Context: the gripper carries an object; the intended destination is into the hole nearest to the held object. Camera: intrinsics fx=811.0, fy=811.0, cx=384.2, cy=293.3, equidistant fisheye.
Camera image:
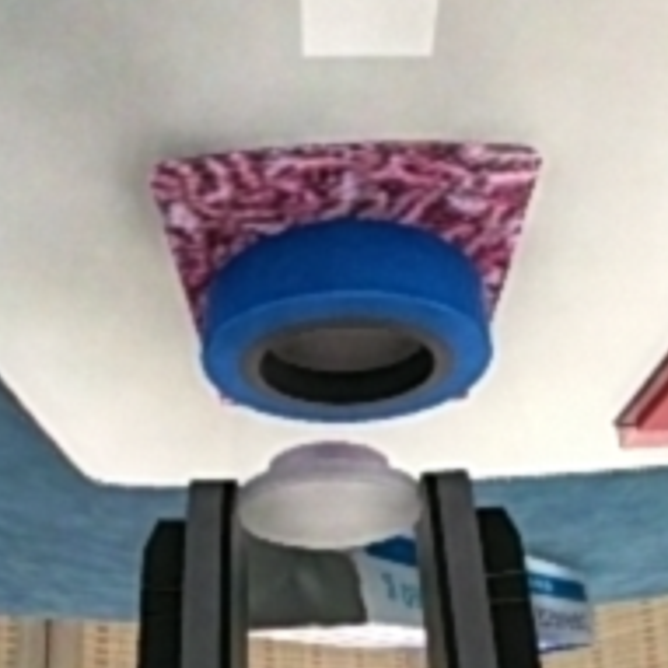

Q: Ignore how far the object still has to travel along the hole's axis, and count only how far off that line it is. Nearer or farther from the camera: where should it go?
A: farther

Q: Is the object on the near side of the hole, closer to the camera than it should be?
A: Yes

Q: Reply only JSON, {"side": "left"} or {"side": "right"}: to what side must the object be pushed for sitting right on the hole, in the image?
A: {"side": "right"}

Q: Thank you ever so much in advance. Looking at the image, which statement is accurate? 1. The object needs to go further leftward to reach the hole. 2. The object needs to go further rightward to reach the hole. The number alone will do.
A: 2

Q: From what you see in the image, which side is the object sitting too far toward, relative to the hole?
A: The left

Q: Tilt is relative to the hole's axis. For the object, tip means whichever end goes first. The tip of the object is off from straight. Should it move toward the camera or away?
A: toward

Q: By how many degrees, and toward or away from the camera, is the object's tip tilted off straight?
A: 6 degrees, away from the camera.
